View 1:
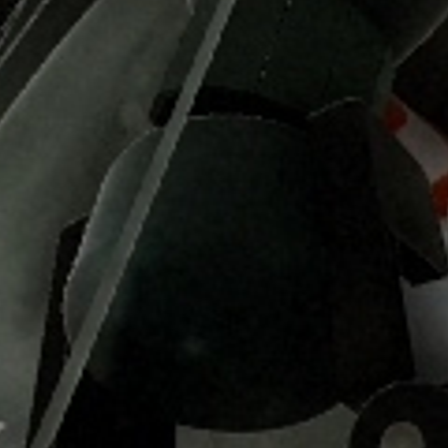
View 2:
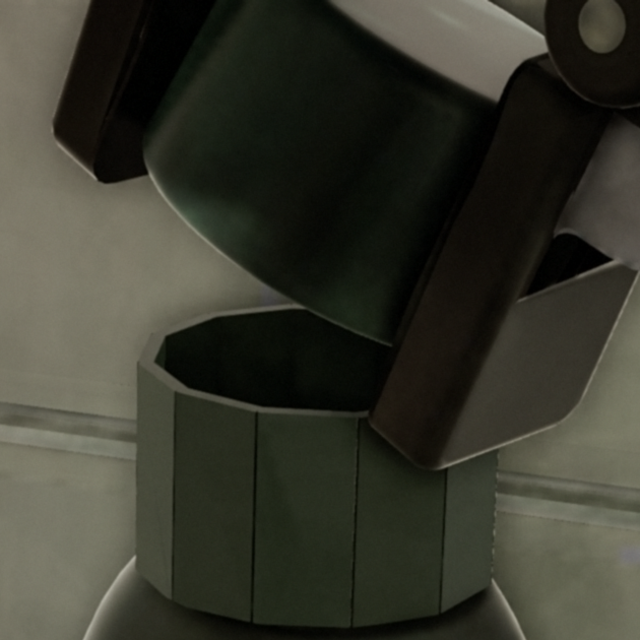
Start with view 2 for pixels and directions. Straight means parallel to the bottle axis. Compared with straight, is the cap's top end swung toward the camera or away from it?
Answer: The top end is swung toward the camera.
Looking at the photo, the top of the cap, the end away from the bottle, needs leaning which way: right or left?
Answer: left
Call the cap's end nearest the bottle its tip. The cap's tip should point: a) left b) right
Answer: b
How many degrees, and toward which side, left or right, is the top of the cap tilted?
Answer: 27 degrees, right
